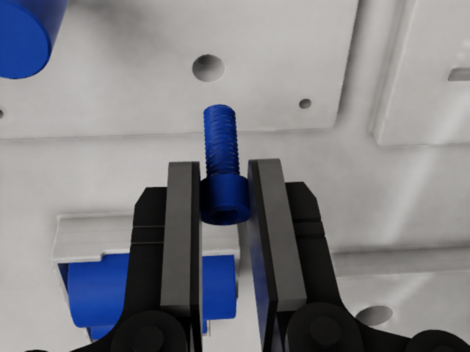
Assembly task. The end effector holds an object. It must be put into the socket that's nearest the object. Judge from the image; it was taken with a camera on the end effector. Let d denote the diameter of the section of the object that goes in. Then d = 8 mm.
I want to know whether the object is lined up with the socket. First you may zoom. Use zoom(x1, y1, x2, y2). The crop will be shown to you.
zoom(90, 20, 320, 250)
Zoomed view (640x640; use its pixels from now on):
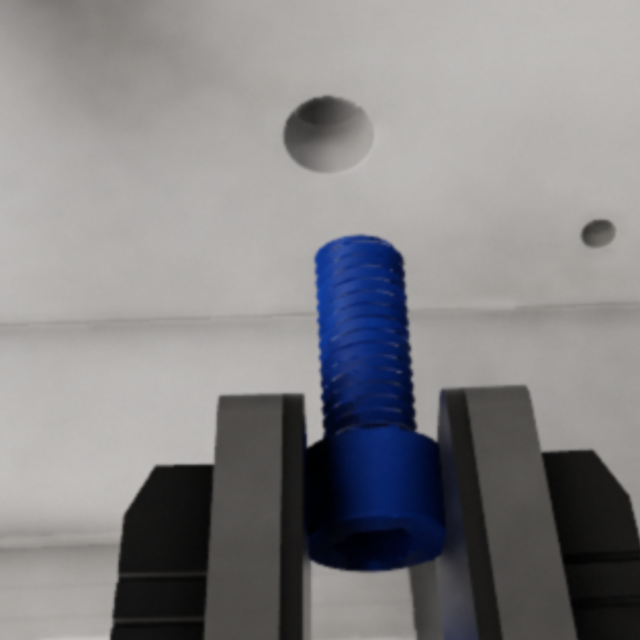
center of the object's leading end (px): (359, 258)
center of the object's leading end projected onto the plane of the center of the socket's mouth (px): (347, 135)
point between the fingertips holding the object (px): (377, 528)
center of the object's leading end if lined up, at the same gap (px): (338, 259)
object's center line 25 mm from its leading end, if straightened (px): (376, 449)
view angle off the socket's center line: 32°

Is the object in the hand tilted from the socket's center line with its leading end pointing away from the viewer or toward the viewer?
toward

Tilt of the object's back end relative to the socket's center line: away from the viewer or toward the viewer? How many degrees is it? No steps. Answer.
away, 20°
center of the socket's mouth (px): (329, 136)
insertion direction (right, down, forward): [-0.08, -0.69, 0.72]
